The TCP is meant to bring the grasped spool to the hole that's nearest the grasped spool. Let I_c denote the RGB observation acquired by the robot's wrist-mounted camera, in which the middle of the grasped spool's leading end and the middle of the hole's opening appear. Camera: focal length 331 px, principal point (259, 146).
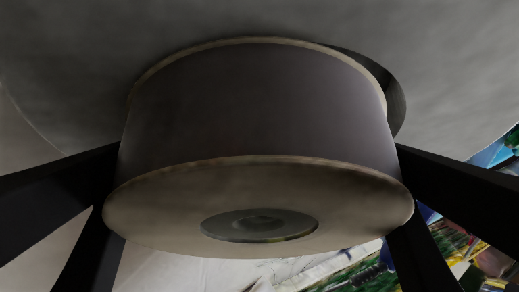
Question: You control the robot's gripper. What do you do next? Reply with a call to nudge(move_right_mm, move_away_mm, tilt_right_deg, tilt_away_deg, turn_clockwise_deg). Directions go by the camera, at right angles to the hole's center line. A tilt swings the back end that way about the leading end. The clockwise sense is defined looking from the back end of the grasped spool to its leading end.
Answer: nudge(5.7, 3.8, -1, 1, 0)
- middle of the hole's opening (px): (276, 134)
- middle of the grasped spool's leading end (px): (256, 134)
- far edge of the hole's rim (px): (275, 182)
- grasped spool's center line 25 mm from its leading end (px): (258, 222)
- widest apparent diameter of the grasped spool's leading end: 261 px
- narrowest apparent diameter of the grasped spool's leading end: 147 px
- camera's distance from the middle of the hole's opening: 9.6 cm
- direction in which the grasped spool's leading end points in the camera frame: [-0.03, -0.86, 0.51]
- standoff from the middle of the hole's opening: 2.0 mm
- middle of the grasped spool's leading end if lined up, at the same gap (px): (277, 140)
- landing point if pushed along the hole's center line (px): (256, 127)
